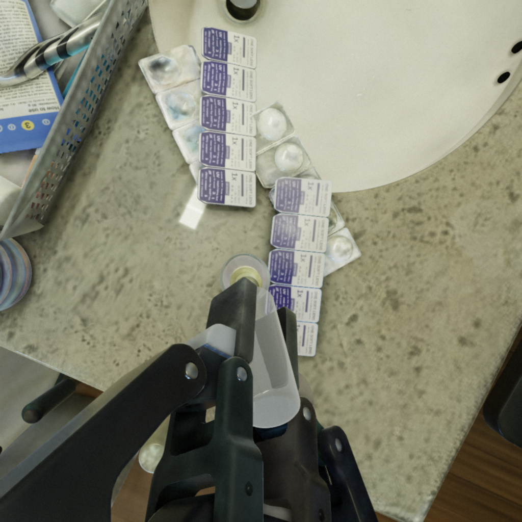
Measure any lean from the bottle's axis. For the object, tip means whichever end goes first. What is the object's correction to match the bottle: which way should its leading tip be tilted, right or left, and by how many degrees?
Right, 4.8 degrees
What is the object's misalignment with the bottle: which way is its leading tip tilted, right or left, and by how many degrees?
Left, 4.8 degrees
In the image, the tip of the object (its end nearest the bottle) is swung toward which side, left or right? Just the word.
left
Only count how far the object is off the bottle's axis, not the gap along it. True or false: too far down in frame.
True
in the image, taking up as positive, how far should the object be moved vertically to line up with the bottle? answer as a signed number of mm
+6.2 mm
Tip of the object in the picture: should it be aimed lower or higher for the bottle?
lower
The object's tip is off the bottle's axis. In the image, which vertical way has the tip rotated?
Up
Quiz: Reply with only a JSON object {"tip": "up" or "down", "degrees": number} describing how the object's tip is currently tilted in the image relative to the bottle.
{"tip": "up", "degrees": 29.7}
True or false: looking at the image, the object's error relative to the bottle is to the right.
True
